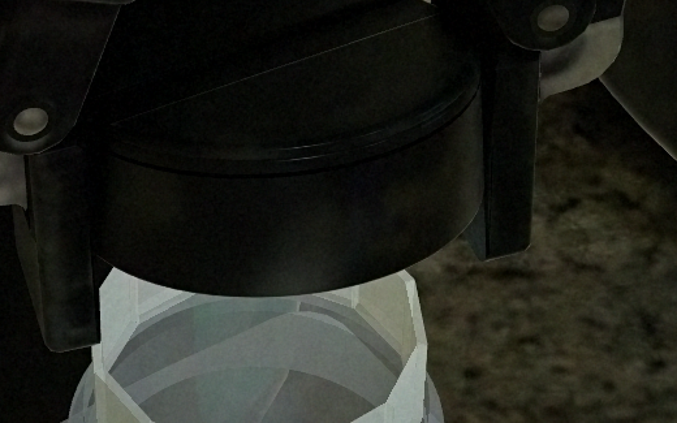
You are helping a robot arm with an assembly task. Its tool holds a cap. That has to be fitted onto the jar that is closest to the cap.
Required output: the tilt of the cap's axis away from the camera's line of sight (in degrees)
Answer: 62°
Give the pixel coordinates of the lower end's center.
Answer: (277, 196)
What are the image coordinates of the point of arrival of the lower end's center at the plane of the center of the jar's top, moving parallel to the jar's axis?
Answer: (275, 362)
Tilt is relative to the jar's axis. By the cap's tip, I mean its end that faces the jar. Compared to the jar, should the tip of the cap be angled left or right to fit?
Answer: Left.
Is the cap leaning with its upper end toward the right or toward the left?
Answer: Its upper end is leaning toward the left.
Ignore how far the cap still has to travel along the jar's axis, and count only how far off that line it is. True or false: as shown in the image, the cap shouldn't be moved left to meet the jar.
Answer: False
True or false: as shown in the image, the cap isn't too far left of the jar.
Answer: True
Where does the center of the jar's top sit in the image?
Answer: (257, 324)
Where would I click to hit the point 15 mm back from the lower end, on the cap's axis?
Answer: (270, 90)
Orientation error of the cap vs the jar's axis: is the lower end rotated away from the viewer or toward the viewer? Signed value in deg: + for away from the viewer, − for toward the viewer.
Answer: -18
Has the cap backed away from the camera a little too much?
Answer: No
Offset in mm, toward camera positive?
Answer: 7 mm
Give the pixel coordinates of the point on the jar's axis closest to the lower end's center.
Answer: (257, 157)
